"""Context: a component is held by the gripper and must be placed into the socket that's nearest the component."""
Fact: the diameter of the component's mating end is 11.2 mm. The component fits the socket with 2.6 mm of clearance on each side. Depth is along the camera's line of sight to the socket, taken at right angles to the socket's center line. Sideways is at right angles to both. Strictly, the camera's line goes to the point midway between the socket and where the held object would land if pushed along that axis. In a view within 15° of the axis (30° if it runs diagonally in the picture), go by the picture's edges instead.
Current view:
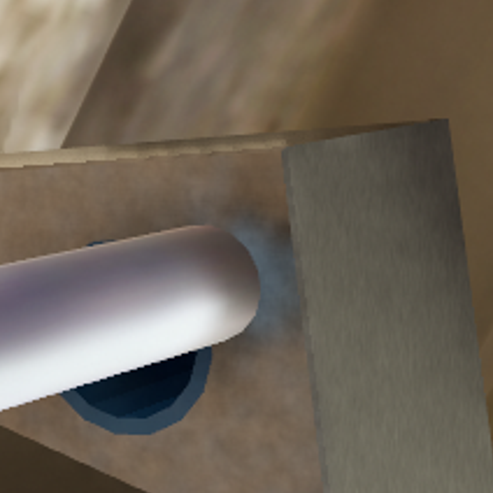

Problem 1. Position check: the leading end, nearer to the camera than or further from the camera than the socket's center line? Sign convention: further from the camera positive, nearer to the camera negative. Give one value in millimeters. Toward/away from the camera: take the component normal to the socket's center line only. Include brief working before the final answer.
Leading end at x=206, y=283, socket at x=122, y=337
Gap along the axis ≈ 3.2 mm
Pushed straight in, it lands at x=220, y=279
Its miss has a component of 111.7 px nearer to the camera
Scale that way ≈ 8.9 px/mm
Offset = 111.7 / 8.9 = 12.6 mm
=> -12.6
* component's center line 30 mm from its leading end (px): x=51, y=323
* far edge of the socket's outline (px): x=54, y=356
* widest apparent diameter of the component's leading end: 120 px
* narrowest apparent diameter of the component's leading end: 103 px
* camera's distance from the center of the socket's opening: 21.9 cm
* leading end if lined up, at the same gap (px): x=107, y=341
